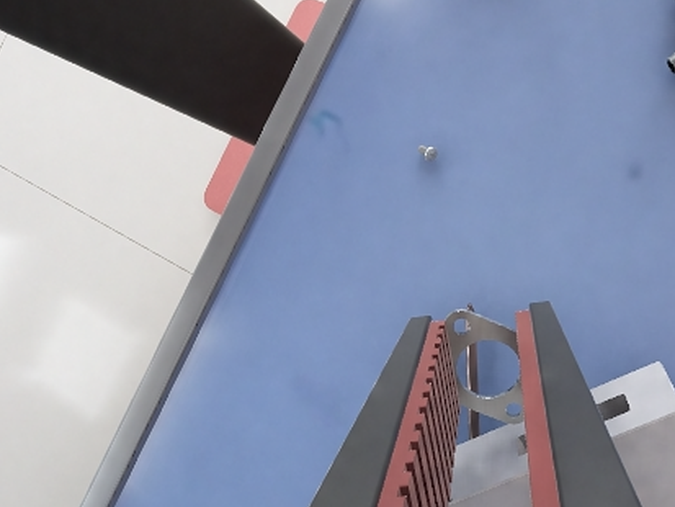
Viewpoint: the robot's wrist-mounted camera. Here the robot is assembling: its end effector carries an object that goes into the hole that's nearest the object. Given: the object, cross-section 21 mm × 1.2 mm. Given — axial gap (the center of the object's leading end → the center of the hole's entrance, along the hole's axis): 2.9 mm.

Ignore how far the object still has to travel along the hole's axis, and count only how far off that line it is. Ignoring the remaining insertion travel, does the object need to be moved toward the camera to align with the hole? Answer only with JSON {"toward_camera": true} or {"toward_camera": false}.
{"toward_camera": true}
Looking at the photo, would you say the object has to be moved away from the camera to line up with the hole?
No
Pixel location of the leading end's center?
(521, 421)
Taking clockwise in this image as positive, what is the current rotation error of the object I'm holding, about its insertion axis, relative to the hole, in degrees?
-2°
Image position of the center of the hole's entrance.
(571, 424)
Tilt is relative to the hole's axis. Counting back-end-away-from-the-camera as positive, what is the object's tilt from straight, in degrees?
3 degrees
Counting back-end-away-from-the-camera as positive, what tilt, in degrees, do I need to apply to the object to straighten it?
-3 degrees
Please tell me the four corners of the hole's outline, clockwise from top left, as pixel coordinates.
(517, 437), (624, 392), (631, 410), (517, 456)
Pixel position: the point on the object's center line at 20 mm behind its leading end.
(477, 350)
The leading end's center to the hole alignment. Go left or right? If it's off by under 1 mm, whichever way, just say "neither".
right
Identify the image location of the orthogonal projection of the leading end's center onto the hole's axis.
(566, 414)
